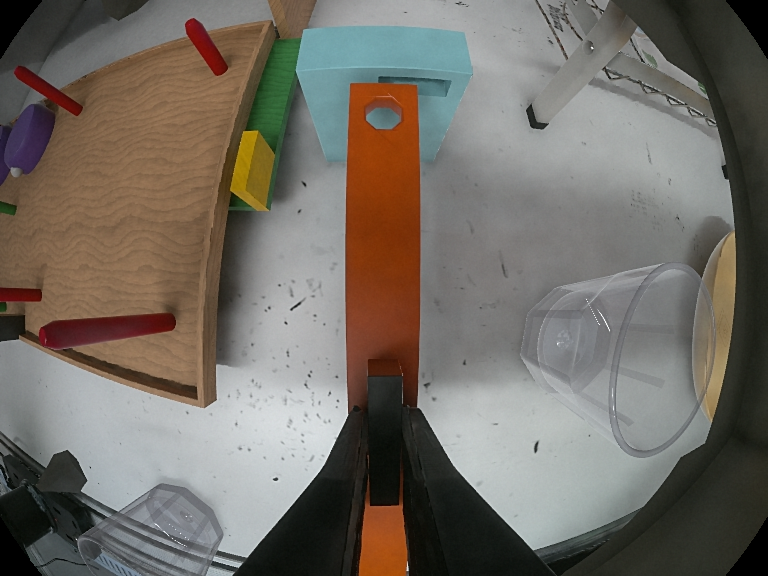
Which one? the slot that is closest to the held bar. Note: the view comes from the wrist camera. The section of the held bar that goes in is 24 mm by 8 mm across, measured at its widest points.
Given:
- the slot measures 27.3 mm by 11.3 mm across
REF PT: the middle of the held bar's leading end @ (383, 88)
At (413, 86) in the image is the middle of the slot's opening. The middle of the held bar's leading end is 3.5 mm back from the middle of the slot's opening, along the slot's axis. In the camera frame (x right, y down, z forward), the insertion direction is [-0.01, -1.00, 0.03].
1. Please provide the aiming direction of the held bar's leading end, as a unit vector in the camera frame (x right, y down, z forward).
[0.00, -1.00, -0.07]
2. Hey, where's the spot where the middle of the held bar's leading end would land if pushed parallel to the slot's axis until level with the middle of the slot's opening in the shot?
(383, 81)
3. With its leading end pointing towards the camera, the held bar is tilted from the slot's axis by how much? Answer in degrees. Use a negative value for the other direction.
5
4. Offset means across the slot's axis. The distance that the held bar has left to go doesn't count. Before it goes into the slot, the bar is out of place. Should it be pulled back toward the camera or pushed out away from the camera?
Pushed out
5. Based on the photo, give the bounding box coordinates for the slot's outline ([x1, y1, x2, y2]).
[377, 76, 452, 97]
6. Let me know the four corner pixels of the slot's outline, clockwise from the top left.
(378, 76), (452, 80), (445, 97), (377, 93)
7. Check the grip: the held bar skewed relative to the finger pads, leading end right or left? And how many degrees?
0 degrees
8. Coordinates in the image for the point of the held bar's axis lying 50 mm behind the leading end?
(382, 218)
